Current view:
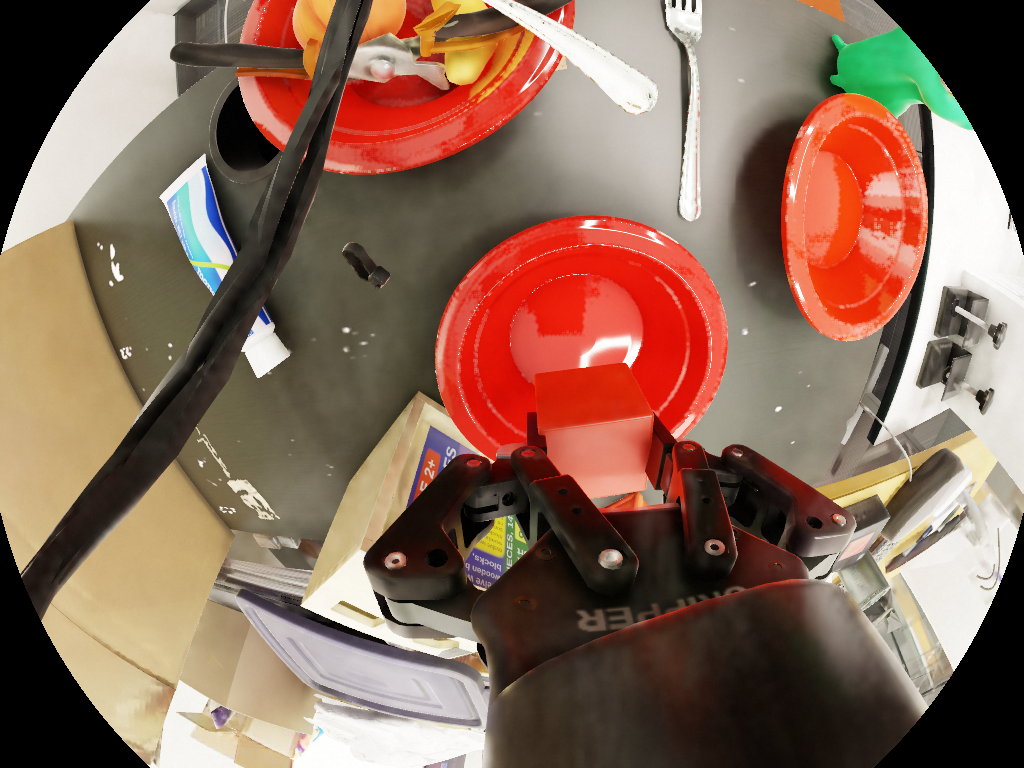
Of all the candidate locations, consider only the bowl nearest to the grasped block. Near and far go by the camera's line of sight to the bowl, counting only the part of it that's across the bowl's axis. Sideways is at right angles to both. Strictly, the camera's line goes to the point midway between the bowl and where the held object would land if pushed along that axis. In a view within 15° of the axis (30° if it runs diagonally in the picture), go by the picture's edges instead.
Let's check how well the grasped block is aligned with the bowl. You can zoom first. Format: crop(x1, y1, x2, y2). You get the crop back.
crop(240, 90, 770, 620)
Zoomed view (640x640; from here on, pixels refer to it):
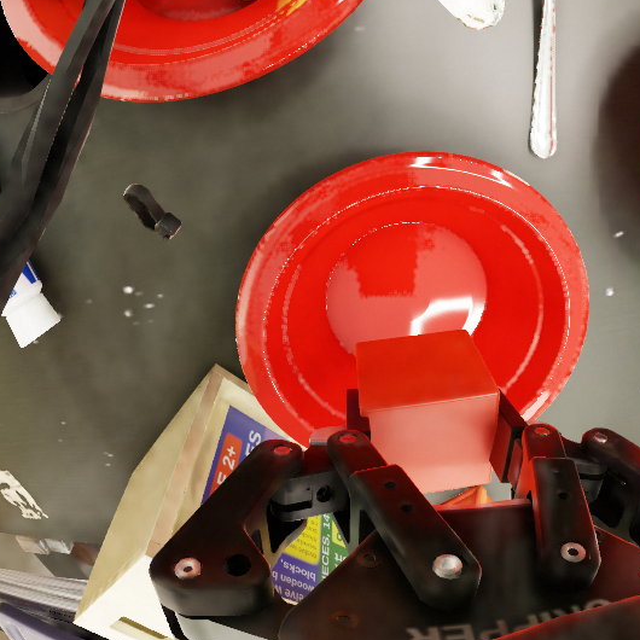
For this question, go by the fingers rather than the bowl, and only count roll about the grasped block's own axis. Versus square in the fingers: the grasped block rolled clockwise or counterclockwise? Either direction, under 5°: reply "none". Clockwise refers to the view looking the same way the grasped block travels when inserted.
counterclockwise
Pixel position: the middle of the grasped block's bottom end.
[414, 379]
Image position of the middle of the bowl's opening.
[423, 347]
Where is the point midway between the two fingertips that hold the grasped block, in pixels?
[420, 407]
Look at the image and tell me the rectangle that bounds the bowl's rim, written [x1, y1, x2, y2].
[265, 189, 566, 458]
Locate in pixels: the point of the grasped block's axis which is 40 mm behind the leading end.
[430, 441]
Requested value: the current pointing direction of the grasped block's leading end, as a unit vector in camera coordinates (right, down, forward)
[0.01, -0.51, 0.86]
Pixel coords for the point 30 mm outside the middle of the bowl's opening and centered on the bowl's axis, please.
[435, 385]
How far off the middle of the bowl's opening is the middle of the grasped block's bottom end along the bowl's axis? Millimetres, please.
20 mm
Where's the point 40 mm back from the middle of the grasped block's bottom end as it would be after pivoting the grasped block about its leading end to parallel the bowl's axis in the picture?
[430, 444]
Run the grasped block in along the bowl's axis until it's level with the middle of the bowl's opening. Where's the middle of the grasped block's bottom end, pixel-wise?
[407, 354]
